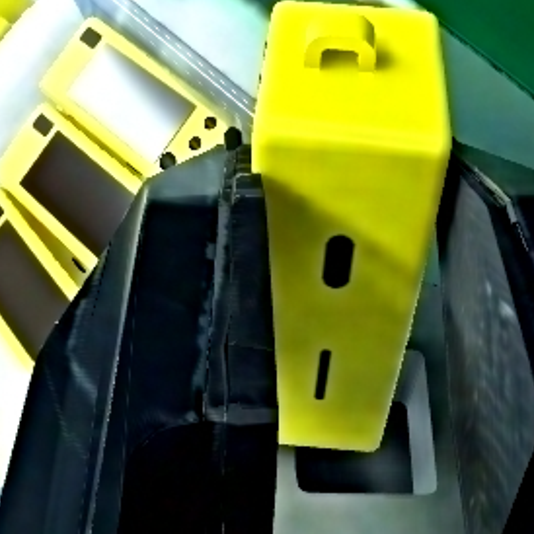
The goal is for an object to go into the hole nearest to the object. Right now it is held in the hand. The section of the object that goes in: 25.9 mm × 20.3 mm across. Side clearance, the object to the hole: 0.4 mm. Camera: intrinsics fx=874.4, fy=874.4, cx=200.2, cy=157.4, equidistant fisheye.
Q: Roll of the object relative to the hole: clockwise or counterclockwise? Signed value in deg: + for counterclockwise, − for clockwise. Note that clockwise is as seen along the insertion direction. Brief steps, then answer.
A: Across its leading end, its midline runs from (254, 375) to (380, 387)
Matched to the hole, that would run from (253, 380) to (380, 383)
So it's rolled about 5° clockwise
So: -5
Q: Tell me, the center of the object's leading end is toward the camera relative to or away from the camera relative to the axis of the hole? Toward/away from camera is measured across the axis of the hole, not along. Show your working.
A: Leading end at (317, 382), hole at (363, 417)
Gap along the axis ≈ 1.4 mm
Pushed straight in, it lands at (316, 386)
Its miss has a component of 20.3 px away from the camera
Scale that way ≈ 5.29 px/mm
Offset = 20.3 / 5.29 = 3.8 mm
So: Away
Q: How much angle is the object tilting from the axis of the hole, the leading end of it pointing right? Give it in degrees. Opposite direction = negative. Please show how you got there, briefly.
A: Leading end at (317, 382)
50 mm back along its center line: (347, 135)
If it were straight, that would be at (357, 135)
The difference has a component of 9.7 px left
At about 8.62 px/mm, that's 9.7 / 8.62 = 1.1 mm
Its tail end leans asin(1.1 / 50) = 1° that way, so its leading end points right
So: 1
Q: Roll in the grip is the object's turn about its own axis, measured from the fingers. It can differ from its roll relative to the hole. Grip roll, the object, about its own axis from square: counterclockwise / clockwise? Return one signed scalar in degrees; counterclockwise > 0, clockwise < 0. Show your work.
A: Across its leading end, its midline runs from (254, 375) to (380, 387)
Square in the fingers, that would run from (253, 380) to (380, 382)
So it's rolled about 5° clockwise
So: -5
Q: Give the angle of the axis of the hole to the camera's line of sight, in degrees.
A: 33°
